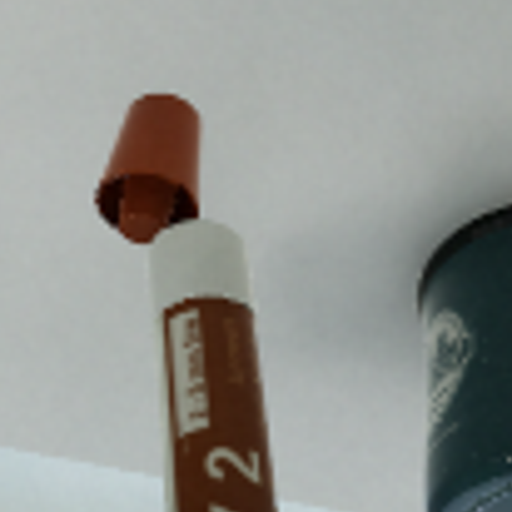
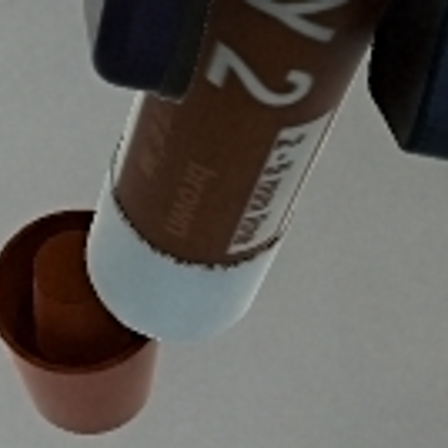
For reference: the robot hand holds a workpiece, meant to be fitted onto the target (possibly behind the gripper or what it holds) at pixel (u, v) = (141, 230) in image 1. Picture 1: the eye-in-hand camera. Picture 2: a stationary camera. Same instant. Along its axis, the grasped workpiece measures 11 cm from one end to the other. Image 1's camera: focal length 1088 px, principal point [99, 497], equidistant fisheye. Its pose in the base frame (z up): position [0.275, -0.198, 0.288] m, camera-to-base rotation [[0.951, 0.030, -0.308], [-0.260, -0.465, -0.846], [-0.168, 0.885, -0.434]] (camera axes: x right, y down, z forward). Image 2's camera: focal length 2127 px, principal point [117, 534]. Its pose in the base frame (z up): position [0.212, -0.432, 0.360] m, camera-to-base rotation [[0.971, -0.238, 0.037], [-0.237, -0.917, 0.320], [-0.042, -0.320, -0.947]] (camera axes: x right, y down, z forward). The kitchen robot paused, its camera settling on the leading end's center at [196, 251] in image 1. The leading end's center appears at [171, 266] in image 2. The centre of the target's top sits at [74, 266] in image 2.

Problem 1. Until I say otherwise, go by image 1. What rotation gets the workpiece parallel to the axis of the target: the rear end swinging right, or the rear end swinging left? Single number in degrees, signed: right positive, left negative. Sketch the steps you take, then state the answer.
Leading end at [196, 251]
50 mm back along its center line: [223, 506]
If it were straight, that would be at [155, 507]
The difference has a component of 65.8 px right
At about 6.63 px/mm, that's 65.8 / 6.63 = 9.9 mm
Its rear end leans asin(9.9 / 50) = 11° that way, so its leading end points left
So: -11

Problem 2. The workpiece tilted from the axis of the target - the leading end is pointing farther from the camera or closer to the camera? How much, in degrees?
farther, 3°

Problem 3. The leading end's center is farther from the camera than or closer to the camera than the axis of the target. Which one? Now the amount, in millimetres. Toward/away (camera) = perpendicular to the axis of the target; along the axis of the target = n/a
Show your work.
Image 1: leading end at [196, 251], target at [141, 230]
Image 2: leading end at [171, 266], target at [74, 266]
Let g be the gap along the axis, d the offset away from image 1's camera, and s the offset to the right in image 1
s ≈ 10.0 mm
In image 1 it looks 1.8 mm out along the axis: 0.77 g + 0.64 d - 0.02 s = 1.8
In image 2 it looks -1.3 mm out along the axis: 0.44 g - 0.88 d - 0.19 s = -1.3
Solving: g = 2.2 mm, d = 0.4 mm
So: farther, 0.4 mm
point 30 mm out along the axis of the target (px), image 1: [114, 371]
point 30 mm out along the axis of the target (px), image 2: [53, 117]
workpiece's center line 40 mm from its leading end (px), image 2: [260, 45]
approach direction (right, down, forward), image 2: [0.04, 0.32, 0.95]
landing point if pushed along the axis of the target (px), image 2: [171, 276]
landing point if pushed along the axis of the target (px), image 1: [197, 242]

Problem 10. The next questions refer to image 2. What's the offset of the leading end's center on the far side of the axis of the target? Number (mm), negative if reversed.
-2.0

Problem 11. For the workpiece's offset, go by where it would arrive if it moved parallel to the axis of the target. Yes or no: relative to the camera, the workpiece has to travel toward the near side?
No
